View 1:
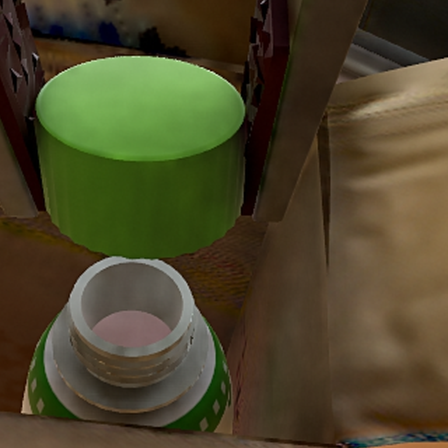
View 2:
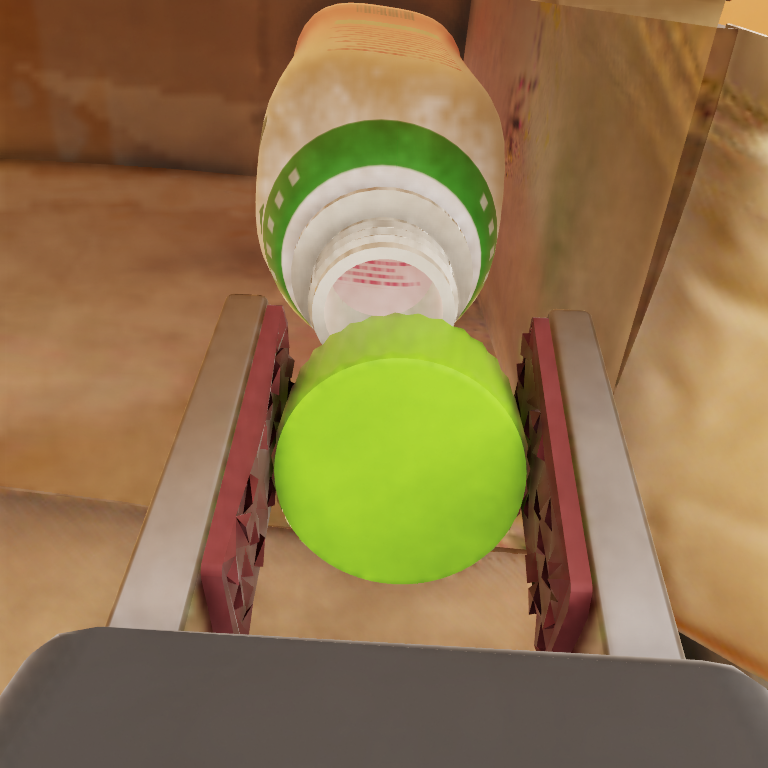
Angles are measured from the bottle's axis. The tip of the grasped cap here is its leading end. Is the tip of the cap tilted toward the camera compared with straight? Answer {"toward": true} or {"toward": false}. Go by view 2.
{"toward": false}
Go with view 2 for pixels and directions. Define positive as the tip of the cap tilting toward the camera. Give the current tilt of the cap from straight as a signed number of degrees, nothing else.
-12
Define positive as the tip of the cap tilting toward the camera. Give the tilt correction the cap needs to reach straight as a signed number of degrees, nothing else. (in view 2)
12
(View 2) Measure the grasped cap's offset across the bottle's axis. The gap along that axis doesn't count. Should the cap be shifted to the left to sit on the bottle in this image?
Yes
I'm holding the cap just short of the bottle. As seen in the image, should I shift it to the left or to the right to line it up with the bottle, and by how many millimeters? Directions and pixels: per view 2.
To the left, 1.8 mm
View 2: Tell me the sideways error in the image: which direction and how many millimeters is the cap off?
Right, 1.8 mm
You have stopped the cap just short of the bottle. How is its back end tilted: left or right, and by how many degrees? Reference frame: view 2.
Left, 3°
